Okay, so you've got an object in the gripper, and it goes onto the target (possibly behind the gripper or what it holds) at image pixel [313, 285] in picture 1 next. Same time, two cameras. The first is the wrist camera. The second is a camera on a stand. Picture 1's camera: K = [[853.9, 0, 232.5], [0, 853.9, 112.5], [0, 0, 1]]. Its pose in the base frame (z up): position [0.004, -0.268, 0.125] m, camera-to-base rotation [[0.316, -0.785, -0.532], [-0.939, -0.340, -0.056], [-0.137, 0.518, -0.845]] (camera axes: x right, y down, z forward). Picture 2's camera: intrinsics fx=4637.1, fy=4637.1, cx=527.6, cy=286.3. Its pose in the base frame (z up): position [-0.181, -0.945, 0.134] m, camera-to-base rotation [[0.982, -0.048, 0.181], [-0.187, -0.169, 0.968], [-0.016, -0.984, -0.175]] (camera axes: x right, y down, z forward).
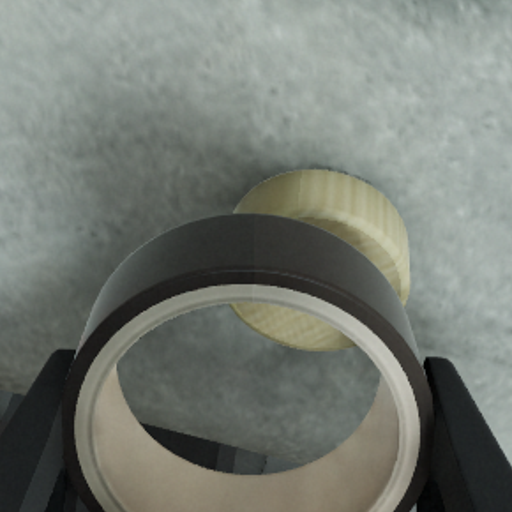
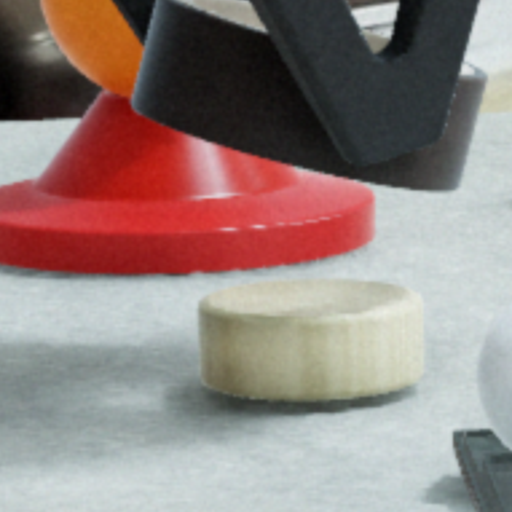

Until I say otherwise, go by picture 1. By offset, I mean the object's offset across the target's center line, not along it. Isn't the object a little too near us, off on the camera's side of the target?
Yes
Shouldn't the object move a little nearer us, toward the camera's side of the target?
No
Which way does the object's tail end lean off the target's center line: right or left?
Right
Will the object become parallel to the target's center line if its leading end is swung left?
No
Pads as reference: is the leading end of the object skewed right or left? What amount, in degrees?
0°
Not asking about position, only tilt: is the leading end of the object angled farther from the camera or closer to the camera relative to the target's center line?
Farther
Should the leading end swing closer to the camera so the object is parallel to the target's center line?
Yes
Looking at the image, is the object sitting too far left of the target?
Yes
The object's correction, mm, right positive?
8.6 mm
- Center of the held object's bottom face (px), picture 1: (248, 363)
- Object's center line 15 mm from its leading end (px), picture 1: (246, 429)
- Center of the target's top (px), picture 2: (310, 296)
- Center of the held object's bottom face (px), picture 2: (294, 146)
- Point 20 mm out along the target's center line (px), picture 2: (306, 158)
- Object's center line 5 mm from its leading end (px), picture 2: (303, 113)
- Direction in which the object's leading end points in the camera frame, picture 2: [-0.25, 0.96, 0.13]
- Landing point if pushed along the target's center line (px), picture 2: (298, 286)
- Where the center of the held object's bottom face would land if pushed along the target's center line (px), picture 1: (263, 270)
